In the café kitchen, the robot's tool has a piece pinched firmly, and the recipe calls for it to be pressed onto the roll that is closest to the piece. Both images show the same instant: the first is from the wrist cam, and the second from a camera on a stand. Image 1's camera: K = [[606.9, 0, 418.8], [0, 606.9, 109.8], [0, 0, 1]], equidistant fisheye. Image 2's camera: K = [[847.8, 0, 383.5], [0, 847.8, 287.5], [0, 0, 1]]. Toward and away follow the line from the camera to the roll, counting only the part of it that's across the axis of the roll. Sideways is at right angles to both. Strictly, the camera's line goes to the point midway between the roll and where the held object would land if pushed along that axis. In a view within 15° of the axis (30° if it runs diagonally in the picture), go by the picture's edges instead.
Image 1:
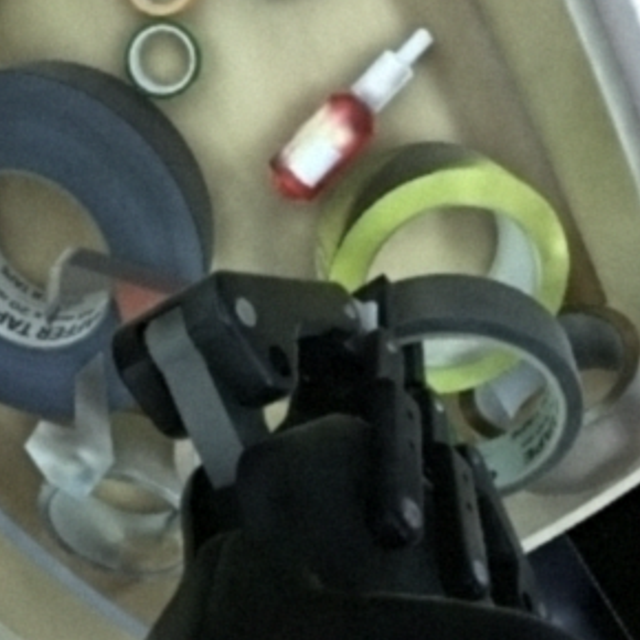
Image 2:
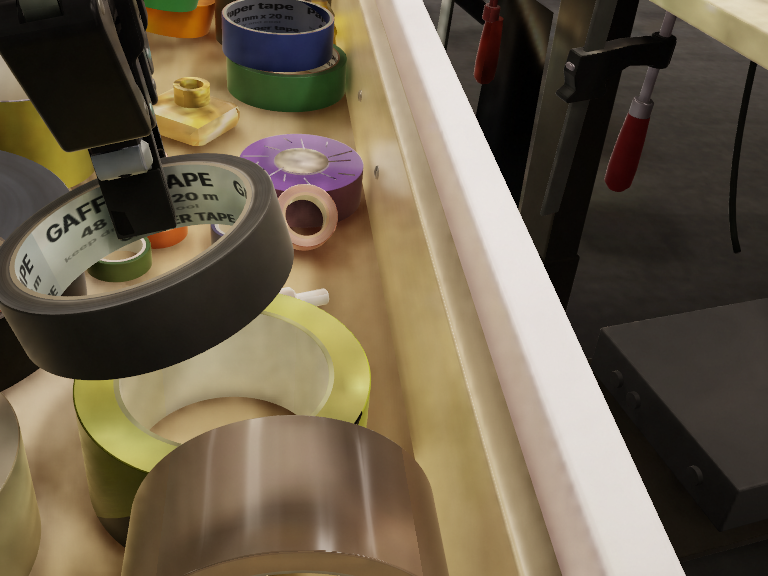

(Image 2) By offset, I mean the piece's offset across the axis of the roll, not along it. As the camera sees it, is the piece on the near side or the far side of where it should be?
the near side
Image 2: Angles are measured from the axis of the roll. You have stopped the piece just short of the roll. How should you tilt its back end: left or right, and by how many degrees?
Right, 16°
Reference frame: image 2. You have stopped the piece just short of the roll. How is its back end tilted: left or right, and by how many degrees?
Left, 16°
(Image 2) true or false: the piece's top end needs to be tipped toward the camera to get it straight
true
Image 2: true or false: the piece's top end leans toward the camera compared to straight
false
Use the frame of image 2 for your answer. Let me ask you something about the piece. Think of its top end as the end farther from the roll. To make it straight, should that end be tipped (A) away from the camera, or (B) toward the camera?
B
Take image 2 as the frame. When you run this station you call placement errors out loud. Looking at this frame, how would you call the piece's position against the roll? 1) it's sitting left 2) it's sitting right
1
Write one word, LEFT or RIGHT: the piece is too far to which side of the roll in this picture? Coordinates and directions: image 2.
LEFT
